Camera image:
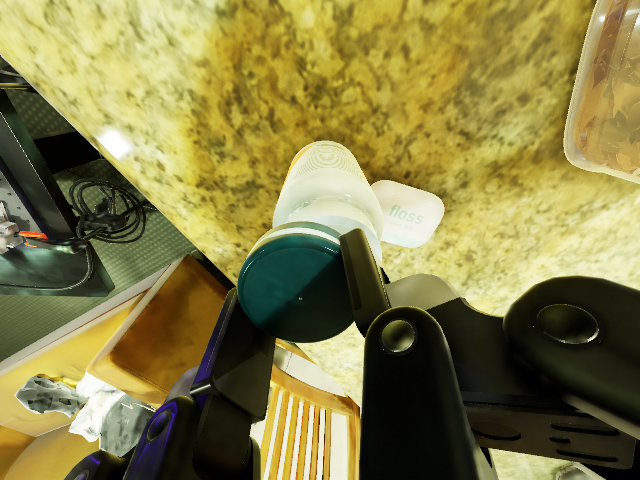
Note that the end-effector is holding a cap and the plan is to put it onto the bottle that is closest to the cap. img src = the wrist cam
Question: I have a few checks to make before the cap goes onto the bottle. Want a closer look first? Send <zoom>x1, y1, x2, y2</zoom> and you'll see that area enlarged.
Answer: <zoom>130, 130, 420, 420</zoom>
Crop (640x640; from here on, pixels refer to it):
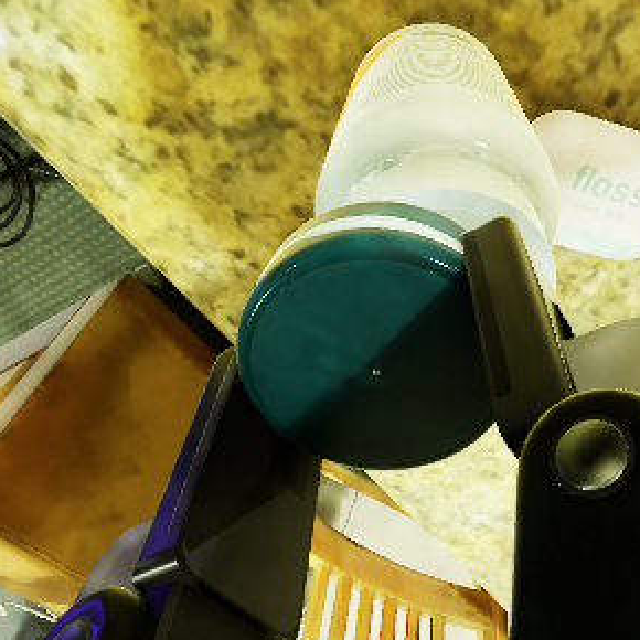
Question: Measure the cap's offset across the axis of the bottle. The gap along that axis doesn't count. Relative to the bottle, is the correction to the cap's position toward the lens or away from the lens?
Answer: Toward the lens
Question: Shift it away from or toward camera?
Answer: Toward
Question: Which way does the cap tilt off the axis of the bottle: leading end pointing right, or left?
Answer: Right
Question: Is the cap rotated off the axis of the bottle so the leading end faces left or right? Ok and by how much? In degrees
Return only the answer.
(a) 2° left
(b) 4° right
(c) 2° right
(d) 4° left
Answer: c
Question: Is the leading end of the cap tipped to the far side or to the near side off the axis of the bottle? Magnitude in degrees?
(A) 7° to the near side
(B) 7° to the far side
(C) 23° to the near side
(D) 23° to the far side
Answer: B
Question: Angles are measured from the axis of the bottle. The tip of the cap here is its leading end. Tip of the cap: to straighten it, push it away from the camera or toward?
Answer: Toward
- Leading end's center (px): (385, 316)
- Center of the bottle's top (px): (442, 291)
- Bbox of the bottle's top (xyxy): [329, 189, 558, 372]
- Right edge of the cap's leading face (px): (509, 319)
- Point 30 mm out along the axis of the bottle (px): (451, 442)
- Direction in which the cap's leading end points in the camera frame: [0.03, -0.42, 0.91]
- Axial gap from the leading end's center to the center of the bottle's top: 4.0 mm
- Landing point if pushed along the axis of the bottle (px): (386, 300)
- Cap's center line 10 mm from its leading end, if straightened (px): (381, 359)
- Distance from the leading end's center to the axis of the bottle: 9.6 mm
